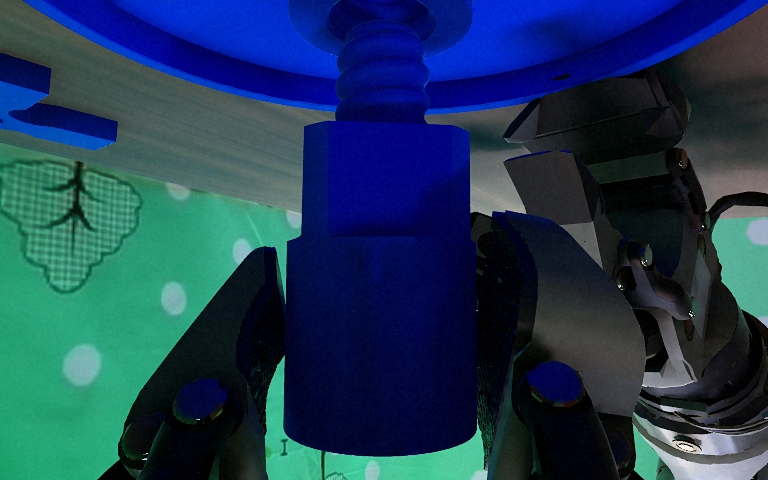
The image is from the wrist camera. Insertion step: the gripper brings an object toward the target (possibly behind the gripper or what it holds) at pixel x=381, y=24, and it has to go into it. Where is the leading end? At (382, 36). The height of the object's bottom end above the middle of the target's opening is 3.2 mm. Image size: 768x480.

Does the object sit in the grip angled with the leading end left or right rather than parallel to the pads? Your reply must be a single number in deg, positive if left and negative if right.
-1
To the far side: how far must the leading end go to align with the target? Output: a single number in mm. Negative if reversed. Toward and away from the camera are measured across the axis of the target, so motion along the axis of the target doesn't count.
1
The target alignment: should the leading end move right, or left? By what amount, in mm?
0 mm
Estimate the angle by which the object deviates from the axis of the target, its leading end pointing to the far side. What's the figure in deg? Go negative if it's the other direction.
-3
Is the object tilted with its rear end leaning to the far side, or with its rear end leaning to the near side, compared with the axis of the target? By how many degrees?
Far side, 3°
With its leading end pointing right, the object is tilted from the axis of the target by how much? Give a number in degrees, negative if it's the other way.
-1
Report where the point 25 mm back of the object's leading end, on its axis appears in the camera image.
(382, 139)
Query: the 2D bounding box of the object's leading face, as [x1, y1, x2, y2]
[345, 17, 419, 51]
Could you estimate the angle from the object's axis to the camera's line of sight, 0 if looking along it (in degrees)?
65°
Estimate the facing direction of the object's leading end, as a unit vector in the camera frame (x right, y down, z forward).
[0.01, -1.00, 0.07]
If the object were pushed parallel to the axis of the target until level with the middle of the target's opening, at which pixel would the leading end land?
(383, 23)
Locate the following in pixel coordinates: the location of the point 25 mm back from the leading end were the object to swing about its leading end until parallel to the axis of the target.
(379, 138)
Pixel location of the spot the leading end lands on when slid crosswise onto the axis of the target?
(381, 37)
